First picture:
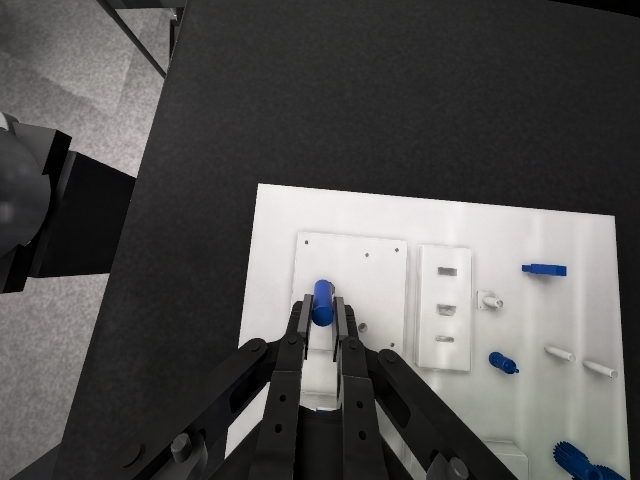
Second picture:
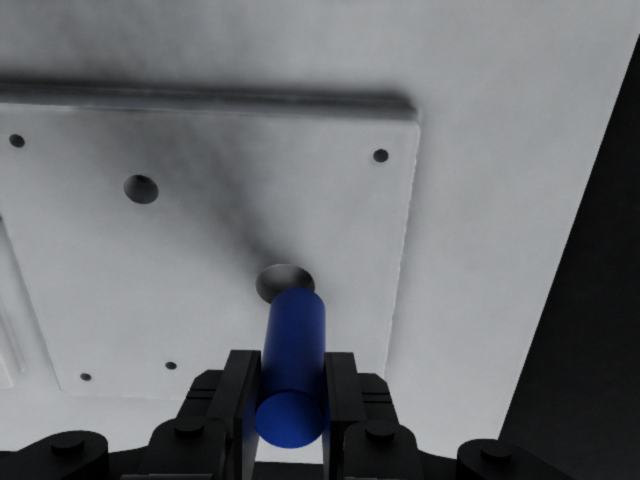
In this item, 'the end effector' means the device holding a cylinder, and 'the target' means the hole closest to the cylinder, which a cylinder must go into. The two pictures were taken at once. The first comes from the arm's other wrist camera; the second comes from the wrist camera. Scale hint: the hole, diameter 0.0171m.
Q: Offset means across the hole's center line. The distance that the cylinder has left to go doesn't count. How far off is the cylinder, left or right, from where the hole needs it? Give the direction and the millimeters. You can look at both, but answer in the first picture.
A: 3.8 mm left
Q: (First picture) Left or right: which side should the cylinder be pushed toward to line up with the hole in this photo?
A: right
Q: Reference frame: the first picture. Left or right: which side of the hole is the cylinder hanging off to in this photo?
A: left
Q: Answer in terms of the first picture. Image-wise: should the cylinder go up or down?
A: Down
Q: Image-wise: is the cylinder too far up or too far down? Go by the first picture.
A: Too far up
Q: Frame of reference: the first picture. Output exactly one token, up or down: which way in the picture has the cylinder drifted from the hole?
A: up
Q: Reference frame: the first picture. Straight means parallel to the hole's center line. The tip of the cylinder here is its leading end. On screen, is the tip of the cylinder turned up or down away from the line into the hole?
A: up
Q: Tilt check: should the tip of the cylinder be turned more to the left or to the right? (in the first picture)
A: left
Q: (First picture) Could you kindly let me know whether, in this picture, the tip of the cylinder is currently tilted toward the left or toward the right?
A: The tip is tilted toward the right.
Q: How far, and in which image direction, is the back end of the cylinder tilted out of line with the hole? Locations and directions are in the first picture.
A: 2° to the left
